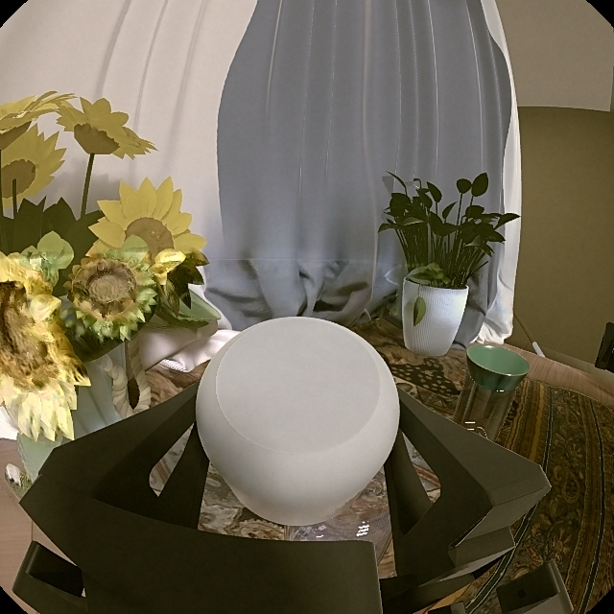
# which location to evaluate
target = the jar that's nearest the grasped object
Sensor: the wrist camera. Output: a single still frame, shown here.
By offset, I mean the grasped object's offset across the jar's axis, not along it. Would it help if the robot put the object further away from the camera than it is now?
Yes
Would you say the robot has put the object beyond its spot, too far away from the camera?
No
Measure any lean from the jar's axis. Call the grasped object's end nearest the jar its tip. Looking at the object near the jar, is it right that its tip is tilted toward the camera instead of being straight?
No
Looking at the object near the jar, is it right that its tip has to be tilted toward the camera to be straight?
Yes
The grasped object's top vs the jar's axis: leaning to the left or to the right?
Right
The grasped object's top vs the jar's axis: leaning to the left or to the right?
Right
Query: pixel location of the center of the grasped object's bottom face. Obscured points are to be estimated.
(297, 454)
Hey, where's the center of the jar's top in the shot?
(350, 480)
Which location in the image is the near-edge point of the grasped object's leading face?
(282, 524)
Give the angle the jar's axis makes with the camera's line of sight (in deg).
40°
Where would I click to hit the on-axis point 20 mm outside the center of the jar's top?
(355, 455)
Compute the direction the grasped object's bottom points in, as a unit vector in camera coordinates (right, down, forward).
[-0.03, 0.75, 0.66]
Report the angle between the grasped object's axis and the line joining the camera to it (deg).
19°
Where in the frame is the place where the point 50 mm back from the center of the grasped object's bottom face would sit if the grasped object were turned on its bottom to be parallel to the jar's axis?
(300, 362)
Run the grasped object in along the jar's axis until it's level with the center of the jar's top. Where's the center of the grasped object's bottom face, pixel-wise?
(296, 483)
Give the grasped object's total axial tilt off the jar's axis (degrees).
25°
